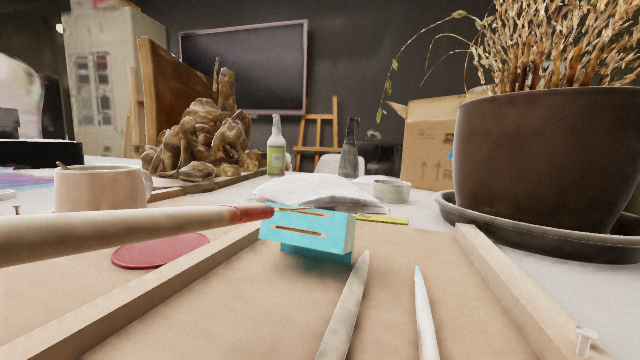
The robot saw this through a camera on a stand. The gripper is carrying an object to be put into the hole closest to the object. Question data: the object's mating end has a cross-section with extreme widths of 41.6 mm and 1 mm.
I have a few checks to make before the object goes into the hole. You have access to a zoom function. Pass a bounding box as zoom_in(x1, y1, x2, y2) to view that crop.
zoom_in(20, 40, 340, 360)
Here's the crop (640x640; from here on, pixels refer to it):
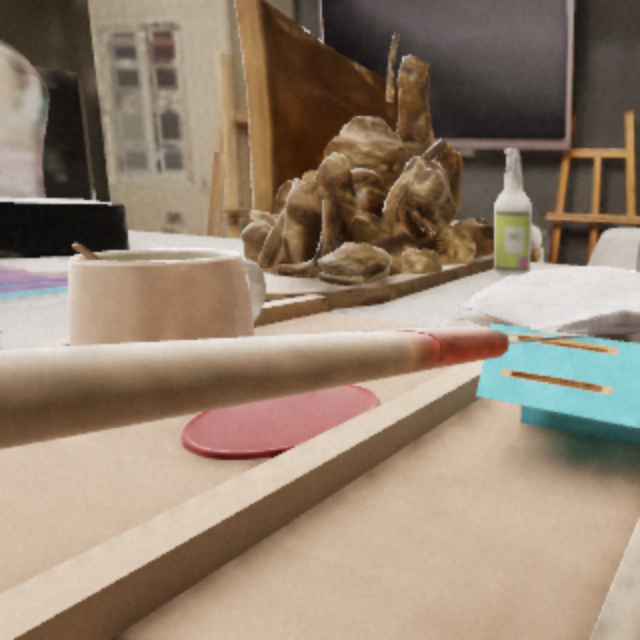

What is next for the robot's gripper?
Swing the object's back end 9° toward the top of the picture, pivoting on its leading end. Turn it 7° clockwise, as seen from its back end. Shift the object 1 mm toward the bottom of the picture and 2 mm away from the viewer. Then slide it straight in.
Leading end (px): (538, 334)
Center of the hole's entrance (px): (561, 342)
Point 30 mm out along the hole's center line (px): (533, 335)
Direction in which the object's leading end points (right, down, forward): [0.29, 0.06, 0.95]
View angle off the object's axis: 25°
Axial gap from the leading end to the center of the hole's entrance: 30 mm
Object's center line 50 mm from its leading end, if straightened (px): (467, 315)
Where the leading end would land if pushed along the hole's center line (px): (566, 341)
